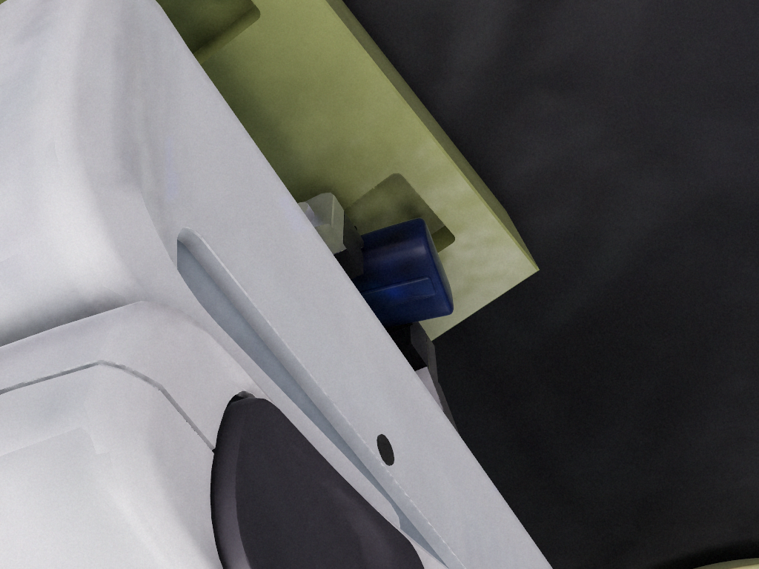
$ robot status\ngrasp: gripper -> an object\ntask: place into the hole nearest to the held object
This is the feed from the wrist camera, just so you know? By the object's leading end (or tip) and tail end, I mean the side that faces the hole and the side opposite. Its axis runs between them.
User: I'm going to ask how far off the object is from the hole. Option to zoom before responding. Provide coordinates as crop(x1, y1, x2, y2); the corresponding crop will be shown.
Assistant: crop(210, 120, 510, 420)
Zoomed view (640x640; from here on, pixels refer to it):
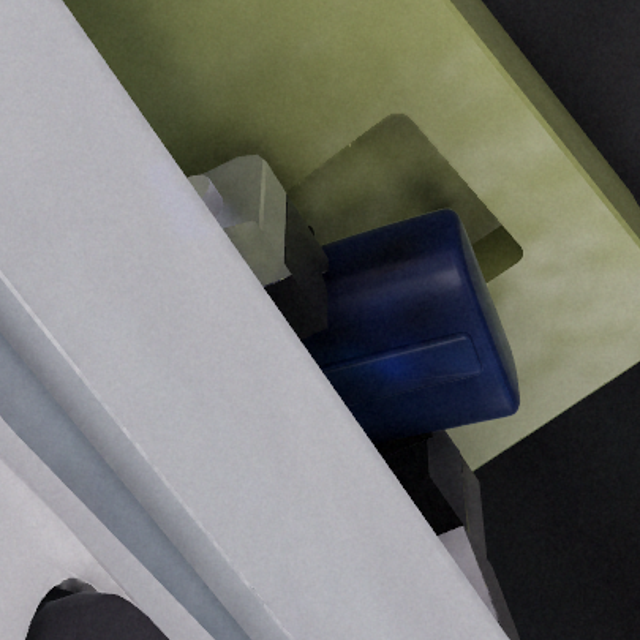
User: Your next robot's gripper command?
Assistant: Swing the object's tail end 13° right and 5° to the far side, pivoting on its leading end. Twist it 16° counterclockwise, as seen from its tail end. Then push it straight in.
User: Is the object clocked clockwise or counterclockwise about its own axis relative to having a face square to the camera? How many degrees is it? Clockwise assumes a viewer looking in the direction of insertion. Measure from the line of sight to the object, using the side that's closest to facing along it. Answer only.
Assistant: 24° counterclockwise
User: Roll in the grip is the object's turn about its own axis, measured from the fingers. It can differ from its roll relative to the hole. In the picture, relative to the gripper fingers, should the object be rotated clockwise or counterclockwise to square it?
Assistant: It should be rotated counterclockwise.
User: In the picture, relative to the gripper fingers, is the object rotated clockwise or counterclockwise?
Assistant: It's rotated clockwise.
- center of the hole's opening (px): (327, 281)
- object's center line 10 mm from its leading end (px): (332, 367)
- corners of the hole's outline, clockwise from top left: (121, 309), (400, 106), (528, 254), (263, 436)
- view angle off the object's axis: 36°
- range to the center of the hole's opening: 22.6 cm
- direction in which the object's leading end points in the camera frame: [0.03, -0.60, 0.80]
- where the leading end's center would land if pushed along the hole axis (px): (326, 283)
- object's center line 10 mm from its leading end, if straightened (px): (353, 368)
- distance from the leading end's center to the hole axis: 0.3 mm
